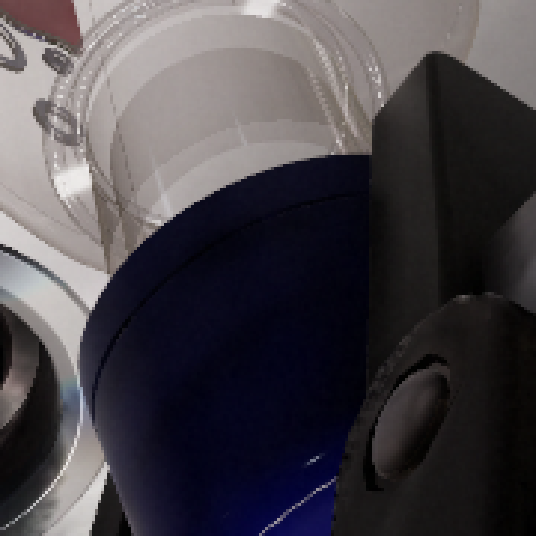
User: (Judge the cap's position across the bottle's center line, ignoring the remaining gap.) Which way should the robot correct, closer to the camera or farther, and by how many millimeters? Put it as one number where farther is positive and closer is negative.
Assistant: +2.3 mm

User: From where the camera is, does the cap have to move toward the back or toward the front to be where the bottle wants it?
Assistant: back

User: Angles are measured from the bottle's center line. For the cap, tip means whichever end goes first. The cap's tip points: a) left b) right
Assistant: a

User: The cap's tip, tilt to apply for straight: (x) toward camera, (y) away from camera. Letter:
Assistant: y
